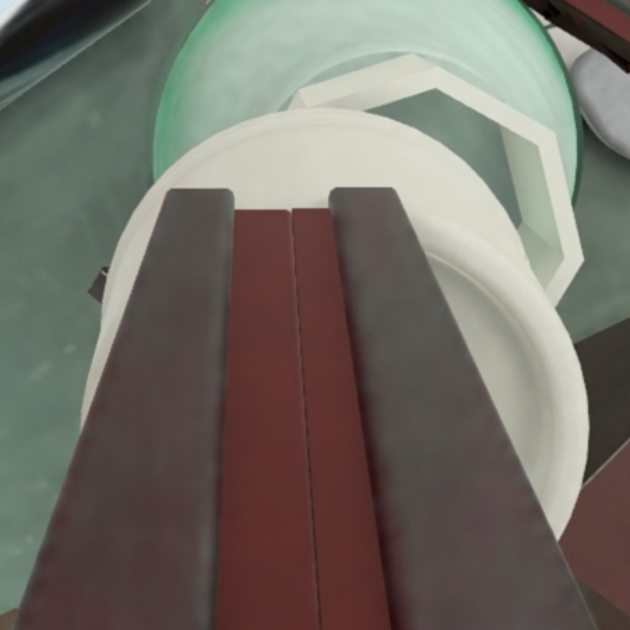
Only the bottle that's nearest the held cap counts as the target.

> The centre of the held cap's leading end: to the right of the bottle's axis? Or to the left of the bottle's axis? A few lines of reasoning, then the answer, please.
Leading end at (316, 320), bottle at (415, 245)
Gap along the axis ≈ 4.0 mm
Pushed straight on, it lands at (314, 308)
Its miss has a component of 100.1 px left
Scale that way ≈ 13.09 px/mm
Offset = 100.1 / 13.09 = 7.6 mm
So: Left
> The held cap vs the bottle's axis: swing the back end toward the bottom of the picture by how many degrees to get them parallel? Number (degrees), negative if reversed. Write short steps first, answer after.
Leading end at (316, 320)
10 mm back along its center line: (322, 363)
If it were straight, that would be at (325, 355)
The difference has a component of 8.3 px toward the bottom of the picture
At about 14.37 px/mm, that's 8.3 / 14.37 = 0.6 mm
Its back end leans asin(0.6 / 10) = 3° that way, so its leading end points toward the top of the picture
So: -3
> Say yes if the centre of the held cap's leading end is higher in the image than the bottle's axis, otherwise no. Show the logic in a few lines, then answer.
Leading end at (316, 320), bottle at (415, 245)
Gap along the axis ≈ 4.0 mm
Pushed straight on, it lands at (314, 308)
Its miss has a component of 62.3 px toward the bottom of the picture
Scale that way ≈ 12.99 px/mm
Offset = 62.3 / 12.99 = 4.8 mm
So: No
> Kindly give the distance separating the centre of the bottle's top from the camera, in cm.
10.8 cm
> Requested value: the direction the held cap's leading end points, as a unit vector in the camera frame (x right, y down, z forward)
[-0.01, -0.41, 0.91]
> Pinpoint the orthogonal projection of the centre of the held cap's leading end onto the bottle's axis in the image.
(422, 255)
